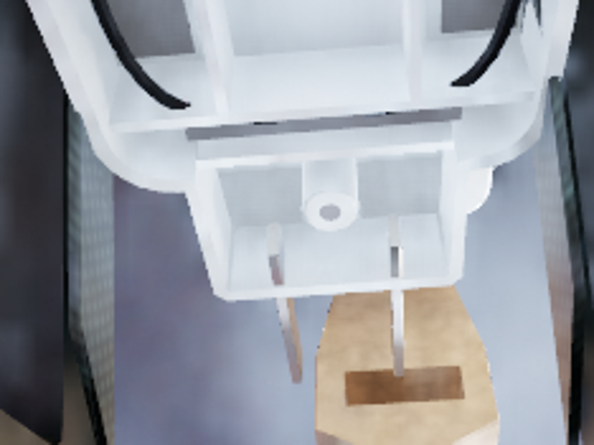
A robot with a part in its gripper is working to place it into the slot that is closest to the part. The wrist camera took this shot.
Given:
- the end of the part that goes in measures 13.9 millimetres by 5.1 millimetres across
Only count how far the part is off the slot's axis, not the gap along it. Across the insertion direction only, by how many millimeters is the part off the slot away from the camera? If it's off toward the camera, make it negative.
+3.0 mm
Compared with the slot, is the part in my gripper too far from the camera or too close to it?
It's too far from the camera.
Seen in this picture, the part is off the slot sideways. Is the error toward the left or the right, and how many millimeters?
Toward the left, 6.7 mm
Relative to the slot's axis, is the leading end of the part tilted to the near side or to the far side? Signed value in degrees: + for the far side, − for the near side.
7
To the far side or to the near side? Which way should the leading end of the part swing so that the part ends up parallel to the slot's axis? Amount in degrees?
Near side, 7°
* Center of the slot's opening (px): [403, 385]
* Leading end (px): [347, 365]
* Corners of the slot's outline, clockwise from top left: [343, 371], [459, 365], [465, 399], [344, 406]
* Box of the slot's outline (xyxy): [343, 365, 465, 406]
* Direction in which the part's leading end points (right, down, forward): [0.07, 0.61, 0.79]
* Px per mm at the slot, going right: 8.2
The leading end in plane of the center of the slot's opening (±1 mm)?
Yes
